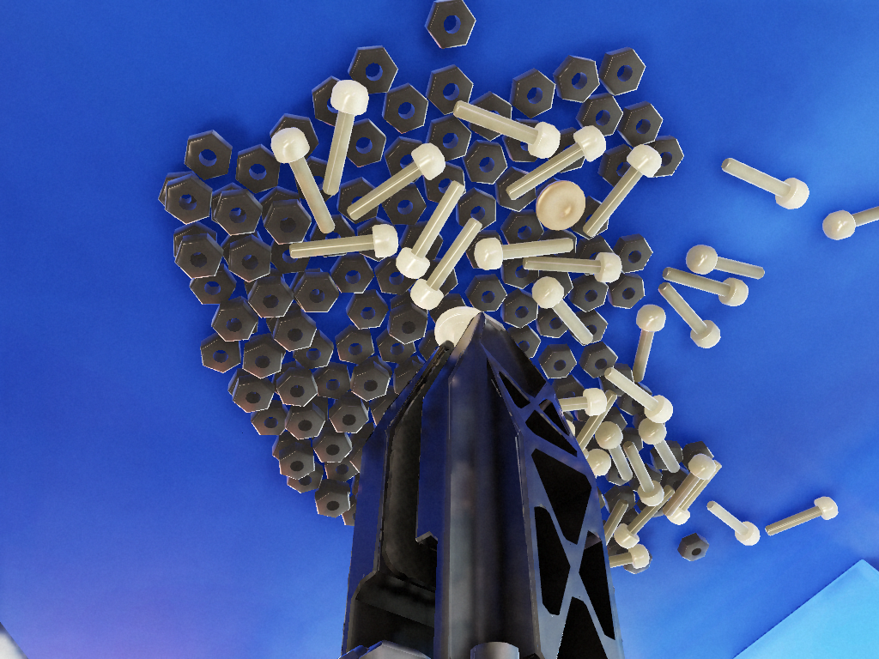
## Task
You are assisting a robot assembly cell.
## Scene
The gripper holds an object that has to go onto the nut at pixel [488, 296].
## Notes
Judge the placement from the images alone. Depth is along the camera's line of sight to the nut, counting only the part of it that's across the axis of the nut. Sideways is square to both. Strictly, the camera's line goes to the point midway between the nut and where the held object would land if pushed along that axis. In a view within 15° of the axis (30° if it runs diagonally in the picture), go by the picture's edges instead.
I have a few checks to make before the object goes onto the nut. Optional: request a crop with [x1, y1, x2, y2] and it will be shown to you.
[380, 240, 550, 410]
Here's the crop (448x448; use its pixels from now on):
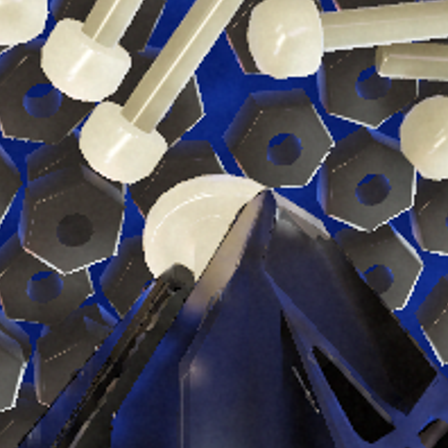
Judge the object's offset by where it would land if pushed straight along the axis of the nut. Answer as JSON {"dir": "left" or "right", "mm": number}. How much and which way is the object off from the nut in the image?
{"dir": "left", "mm": 7.4}
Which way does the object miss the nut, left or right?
left
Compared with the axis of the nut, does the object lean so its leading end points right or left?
Right
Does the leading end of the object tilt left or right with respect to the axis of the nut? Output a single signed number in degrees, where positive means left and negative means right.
-16
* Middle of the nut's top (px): (284,149)
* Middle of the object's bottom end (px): (220,234)
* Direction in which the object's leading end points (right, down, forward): [0.04, -0.64, 0.77]
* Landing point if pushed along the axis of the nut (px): (200,190)
